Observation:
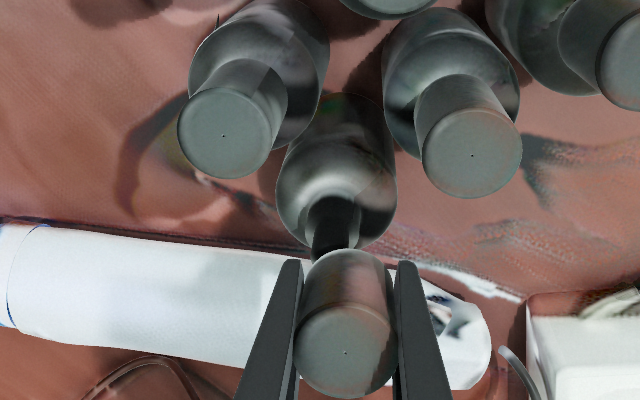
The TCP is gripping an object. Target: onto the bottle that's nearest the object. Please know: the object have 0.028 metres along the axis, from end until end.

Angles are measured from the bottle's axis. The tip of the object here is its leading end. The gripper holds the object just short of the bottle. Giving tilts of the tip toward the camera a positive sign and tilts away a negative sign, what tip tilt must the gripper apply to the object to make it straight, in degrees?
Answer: +9°
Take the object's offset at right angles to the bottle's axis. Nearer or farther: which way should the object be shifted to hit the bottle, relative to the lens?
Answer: Nearer
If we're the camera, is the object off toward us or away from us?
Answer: away from us
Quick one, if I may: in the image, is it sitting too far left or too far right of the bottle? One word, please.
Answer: right
